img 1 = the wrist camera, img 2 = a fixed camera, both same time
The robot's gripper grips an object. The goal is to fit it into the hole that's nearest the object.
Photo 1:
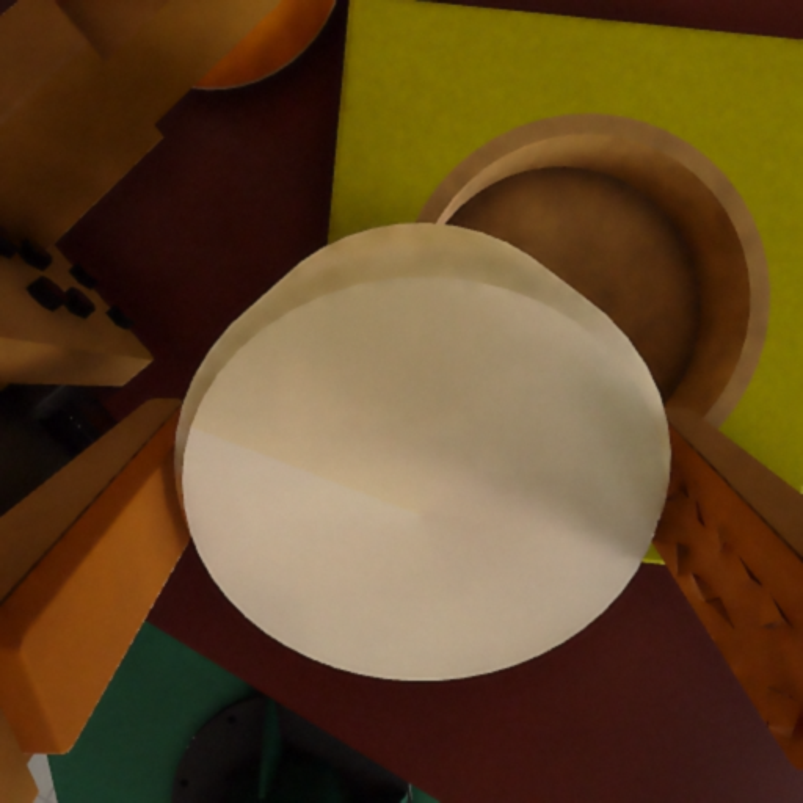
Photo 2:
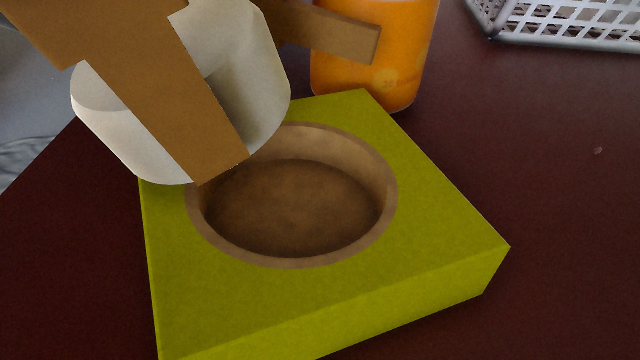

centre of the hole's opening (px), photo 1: (581, 308)
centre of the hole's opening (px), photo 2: (293, 180)
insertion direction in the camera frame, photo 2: [-0.05, 0.73, 0.68]
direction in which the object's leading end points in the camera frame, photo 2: [0.23, 0.60, 0.77]
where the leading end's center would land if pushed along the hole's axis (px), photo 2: (210, 143)
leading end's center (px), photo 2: (205, 112)
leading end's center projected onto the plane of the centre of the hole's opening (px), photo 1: (416, 407)

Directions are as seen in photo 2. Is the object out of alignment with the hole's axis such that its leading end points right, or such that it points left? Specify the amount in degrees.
18° right

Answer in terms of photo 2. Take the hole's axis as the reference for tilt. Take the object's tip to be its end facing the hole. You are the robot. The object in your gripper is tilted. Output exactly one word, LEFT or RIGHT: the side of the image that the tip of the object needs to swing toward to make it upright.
LEFT
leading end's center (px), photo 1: (417, 415)

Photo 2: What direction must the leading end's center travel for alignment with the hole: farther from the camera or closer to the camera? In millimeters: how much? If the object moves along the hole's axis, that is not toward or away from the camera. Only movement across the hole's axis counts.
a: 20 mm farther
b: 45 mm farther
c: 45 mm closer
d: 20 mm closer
d

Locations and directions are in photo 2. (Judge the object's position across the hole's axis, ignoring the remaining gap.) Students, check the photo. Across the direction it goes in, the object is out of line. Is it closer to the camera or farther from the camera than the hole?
Farther

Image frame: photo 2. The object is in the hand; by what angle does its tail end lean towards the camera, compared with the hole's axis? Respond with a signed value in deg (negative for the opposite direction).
6

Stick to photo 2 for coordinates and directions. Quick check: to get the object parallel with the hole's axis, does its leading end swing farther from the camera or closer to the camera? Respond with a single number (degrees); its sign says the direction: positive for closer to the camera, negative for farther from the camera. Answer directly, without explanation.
6
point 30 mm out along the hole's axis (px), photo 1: (677, 282)
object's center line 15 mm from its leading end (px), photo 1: (419, 471)
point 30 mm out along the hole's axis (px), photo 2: (294, 84)

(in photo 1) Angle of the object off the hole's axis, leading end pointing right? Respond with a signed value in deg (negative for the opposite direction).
0
